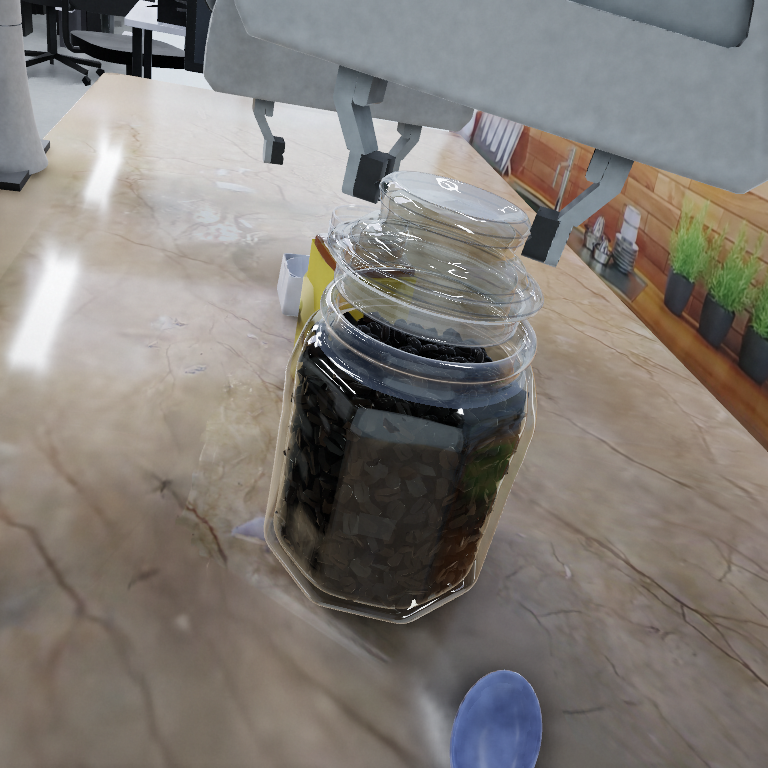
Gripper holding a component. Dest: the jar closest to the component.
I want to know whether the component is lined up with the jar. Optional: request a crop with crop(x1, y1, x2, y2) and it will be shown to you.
crop(260, 80, 690, 510)
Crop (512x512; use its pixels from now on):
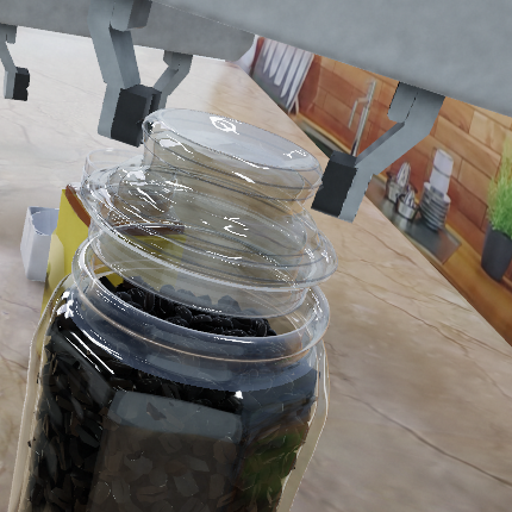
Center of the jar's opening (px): [204, 275]
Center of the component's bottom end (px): [196, 264]
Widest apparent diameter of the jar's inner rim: 232 px
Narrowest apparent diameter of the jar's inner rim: 96 px
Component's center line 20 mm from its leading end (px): [212, 213]
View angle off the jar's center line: 66.0°
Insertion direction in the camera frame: [-0.20, 0.84, 0.51]
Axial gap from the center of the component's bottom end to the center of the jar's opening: 4.3 mm
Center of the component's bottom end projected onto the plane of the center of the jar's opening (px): [193, 275]
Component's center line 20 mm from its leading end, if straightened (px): [209, 213]

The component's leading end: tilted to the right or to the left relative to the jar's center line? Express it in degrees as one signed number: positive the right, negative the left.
-3.7

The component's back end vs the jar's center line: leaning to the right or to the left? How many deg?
3.7° right

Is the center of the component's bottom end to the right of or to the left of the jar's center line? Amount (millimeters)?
3.9 mm left

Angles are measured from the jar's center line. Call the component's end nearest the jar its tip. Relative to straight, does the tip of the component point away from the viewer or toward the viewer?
toward

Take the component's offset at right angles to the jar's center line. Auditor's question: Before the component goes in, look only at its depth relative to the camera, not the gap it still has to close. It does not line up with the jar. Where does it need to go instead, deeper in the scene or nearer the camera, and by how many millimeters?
Deeper in the scene, 2.1 mm

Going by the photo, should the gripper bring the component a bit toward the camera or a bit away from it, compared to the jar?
A bit away from the camera, 2.1 mm.
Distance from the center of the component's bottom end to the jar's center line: 4.4 mm
